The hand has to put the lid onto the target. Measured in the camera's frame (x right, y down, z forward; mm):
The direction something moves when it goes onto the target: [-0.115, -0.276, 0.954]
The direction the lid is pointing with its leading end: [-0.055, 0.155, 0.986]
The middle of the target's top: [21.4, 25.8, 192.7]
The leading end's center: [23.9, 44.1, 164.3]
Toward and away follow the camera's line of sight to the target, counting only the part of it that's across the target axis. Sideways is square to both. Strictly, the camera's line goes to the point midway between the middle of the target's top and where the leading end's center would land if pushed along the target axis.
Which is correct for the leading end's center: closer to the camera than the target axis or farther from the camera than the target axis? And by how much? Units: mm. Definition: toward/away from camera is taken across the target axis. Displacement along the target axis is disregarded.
8.1 mm farther
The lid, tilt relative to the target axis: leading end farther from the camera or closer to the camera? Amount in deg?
24° farther
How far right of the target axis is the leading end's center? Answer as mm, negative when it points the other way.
-5.4
